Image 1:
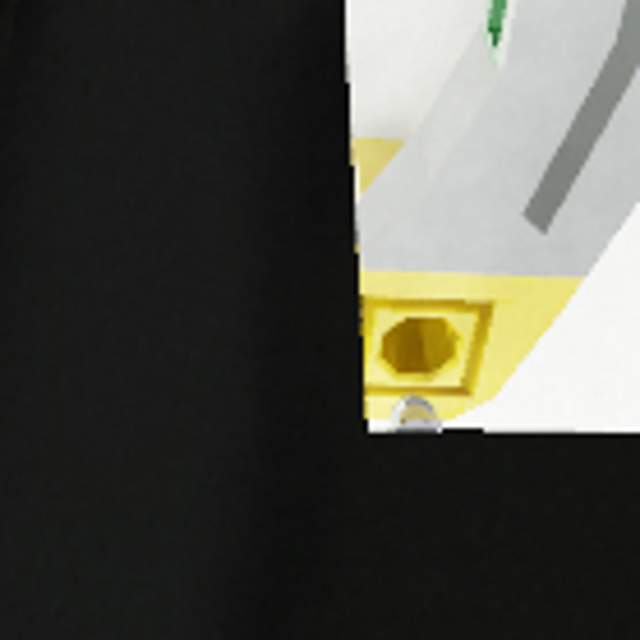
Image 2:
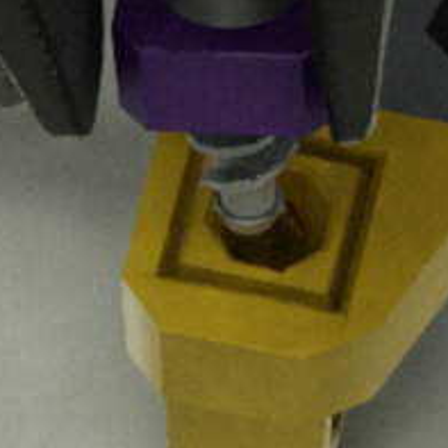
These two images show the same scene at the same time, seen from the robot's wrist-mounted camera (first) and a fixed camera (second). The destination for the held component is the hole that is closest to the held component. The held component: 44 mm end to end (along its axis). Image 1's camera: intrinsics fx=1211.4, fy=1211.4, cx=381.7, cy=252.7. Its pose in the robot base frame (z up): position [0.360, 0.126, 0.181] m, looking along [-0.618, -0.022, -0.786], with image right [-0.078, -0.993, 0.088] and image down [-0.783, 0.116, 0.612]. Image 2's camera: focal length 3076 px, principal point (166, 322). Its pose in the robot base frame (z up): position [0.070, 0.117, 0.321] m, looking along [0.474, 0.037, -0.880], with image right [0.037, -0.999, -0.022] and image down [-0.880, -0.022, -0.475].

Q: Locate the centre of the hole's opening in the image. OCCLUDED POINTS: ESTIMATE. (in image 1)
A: (419, 349)

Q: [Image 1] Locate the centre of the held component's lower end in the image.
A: (412, 407)

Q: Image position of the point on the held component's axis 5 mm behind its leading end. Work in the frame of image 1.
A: (414, 426)

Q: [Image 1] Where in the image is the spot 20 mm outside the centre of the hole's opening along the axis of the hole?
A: (435, 445)

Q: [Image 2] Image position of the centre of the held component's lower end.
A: (249, 217)

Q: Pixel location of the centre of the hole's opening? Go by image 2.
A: (271, 213)

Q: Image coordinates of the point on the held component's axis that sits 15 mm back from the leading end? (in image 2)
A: (242, 115)

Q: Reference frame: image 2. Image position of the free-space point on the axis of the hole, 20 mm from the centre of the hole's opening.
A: (273, 111)

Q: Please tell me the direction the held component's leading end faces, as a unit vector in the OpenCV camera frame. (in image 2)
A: [0.07, 0.64, 0.77]

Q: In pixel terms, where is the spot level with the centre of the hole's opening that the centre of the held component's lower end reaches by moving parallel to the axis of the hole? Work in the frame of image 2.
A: (249, 253)

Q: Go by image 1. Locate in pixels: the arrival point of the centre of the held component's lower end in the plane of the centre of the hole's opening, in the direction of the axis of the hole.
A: (407, 373)

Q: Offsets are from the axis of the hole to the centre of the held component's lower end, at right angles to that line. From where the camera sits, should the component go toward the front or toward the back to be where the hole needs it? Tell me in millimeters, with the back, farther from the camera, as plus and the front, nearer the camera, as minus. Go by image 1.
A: -4.7 mm

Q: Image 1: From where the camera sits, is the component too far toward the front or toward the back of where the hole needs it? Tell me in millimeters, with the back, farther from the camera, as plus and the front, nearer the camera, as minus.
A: +4.7 mm

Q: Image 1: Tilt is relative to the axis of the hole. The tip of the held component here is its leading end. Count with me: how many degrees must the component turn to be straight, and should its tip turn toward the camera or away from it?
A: 11.5 degrees, toward the camera.

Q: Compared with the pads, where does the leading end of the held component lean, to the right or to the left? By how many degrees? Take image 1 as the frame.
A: Can't tell exactly from this view: somewhere between 7.0° left and 23.0° right. I'd look again from closer, or from another side.
